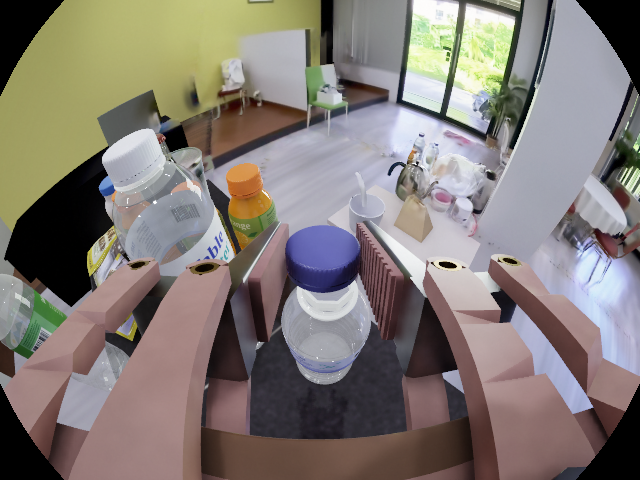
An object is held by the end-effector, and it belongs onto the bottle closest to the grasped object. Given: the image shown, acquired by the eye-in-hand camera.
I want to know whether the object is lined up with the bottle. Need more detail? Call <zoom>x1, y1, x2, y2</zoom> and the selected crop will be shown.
<zoom>250, 220, 380, 350</zoom>
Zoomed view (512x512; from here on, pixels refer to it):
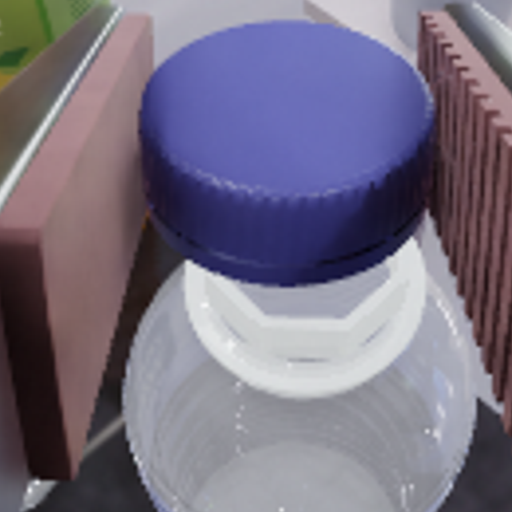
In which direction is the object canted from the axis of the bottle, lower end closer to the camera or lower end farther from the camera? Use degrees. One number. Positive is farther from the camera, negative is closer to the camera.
-14
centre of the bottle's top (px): (307, 237)
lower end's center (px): (286, 181)
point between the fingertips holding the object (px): (285, 94)
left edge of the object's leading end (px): (145, 177)
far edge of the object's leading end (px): (290, 96)
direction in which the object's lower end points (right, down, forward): [0.01, 0.81, 0.58]
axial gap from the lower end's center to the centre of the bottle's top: 12 mm
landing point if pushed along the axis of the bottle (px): (286, 236)
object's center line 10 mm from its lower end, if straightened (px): (287, 125)
